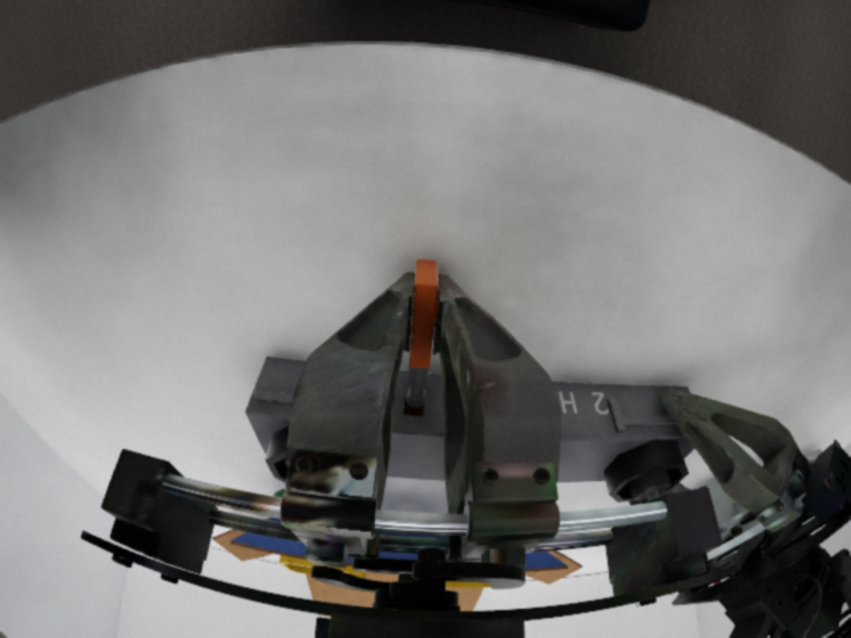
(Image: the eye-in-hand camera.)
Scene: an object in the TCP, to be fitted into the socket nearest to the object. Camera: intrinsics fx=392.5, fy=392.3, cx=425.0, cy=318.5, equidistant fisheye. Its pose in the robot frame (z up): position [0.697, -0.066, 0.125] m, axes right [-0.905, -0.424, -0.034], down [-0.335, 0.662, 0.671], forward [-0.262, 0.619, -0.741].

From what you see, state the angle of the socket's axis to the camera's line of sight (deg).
36°
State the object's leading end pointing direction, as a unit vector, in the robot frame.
[-0.36, 0.92, 0.15]
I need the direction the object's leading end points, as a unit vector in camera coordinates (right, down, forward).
[-0.07, 0.83, 0.55]
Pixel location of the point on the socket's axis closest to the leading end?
x=414, y=405
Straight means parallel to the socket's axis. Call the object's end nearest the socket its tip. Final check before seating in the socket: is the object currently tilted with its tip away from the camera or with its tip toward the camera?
It is tilted with its tip 8° toward the camera.
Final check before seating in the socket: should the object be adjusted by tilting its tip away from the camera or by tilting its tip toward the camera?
It should be adjusted by tilting its tip 8° away from the camera.
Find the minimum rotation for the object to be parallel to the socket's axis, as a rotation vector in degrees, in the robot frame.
[-7, -3, -1]
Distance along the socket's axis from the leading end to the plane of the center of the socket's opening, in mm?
1 mm
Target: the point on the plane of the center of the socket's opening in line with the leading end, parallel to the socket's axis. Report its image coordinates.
x=415, y=404
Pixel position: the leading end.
x=415, y=402
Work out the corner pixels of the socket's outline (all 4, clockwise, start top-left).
x=404, y=398, x=425, y=399, x=424, y=416, x=403, y=414
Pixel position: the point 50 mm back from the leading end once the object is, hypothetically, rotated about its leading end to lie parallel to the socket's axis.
x=425, y=319
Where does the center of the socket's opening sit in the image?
x=414, y=407
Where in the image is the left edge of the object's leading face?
x=406, y=401
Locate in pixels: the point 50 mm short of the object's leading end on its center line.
x=423, y=308
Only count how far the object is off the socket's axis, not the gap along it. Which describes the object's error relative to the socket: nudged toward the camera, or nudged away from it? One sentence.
It's nudged away from the camera.
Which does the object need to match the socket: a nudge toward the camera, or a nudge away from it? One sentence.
It needs a nudge toward the camera.
